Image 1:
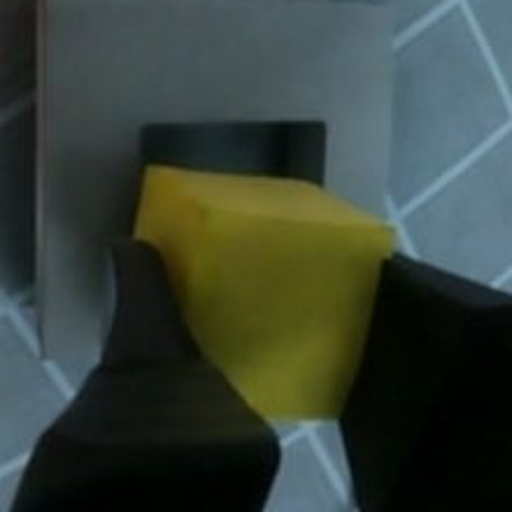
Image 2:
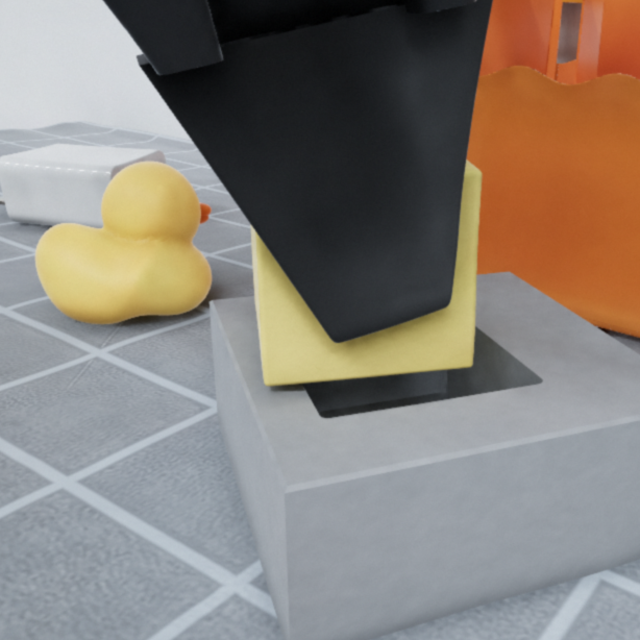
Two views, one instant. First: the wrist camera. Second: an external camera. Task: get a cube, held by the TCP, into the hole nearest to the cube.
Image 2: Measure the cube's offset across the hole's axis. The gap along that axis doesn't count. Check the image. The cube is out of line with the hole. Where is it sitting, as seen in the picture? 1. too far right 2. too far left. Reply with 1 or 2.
2
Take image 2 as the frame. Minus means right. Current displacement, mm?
8.1 mm
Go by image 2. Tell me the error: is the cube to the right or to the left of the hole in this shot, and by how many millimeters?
To the left, 8.1 millimeters
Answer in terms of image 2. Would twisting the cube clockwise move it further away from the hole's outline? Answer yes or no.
Yes
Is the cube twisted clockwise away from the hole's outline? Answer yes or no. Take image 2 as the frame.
Yes
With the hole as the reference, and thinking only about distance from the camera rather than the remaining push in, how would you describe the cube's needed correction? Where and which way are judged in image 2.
Closer to the camera
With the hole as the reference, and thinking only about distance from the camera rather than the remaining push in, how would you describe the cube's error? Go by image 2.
Further from the camera than the target
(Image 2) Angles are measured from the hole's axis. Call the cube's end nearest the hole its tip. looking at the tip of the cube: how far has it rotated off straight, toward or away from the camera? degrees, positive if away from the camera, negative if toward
+2°
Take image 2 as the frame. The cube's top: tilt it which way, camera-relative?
Away from the camera.
